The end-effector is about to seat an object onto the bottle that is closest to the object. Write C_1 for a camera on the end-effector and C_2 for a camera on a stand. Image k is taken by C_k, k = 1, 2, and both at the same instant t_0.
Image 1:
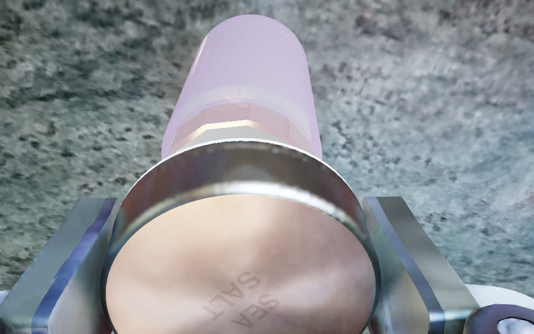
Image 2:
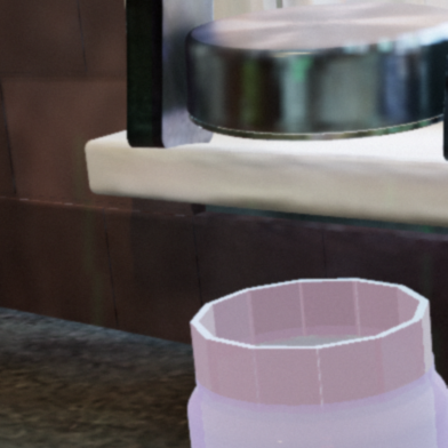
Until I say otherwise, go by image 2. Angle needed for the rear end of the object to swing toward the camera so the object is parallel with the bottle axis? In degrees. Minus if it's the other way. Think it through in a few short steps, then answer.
If it were straight, the object would be seen about 81° from end-on
It's seen about 77° from end-on
Its rear end leans 81 - 77 = 4° toward the camera, so its leading end points away from the camera
Final answer: -4
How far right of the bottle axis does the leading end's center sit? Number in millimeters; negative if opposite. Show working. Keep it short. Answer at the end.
Leading end at (324, 108), bottle at (307, 311)
Gap along the axis ≈ 32.1 mm
Pushed straight on, it lands at (339, 294)
Its miss has a component of 33.3 px right
Scale that way ≈ 6.11 px/mm
Offset = 33.3 / 6.11 = 5.5 mm
Final answer: 5.5
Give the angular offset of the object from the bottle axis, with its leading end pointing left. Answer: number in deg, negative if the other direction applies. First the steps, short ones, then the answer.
Leading end at (324, 108)
10 mm back along its center line: (323, 48)
If it were straight, that would be at (319, 47)
The difference has a component of 3.4 px right
At about 6.33 px/mm, that's 3.4 / 6.33 = 0.5 mm
Its rear end leans asin(0.5 / 10) = 3° that way, so its leading end points left
Final answer: 3
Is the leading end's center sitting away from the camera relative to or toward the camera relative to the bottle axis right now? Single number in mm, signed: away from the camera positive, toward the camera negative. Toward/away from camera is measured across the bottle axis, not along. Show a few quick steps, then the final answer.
Image 2: leading end at (324, 108), bottle at (307, 311)
Image 1: leading end at (241, 245), bottle at (238, 191)
Let g be the gap along the axis, d the offset away from image 2's camera, and s the offset to the right in image 2
s ≈ 5.4 mm
In image 2 it looks 33.0 mm out along the axis: 0.95 g + 0.3 d = 33.0
In image 1 it looks 9.5 mm out along the axis: 0.54 g - 0.76 d - 0.36 s = 9.5
Solving: g = 32.3 mm, d = 7.9 mm
Final answer: 7.9
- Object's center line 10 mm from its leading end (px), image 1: (242, 285)
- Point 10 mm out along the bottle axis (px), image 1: (235, 215)
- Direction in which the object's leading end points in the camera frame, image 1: [-0.06, -0.53, 0.84]
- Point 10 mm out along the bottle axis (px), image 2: (302, 253)
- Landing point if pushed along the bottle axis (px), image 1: (248, 158)
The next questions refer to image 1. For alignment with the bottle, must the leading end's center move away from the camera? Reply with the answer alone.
Yes
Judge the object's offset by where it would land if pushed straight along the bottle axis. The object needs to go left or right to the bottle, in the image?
Left
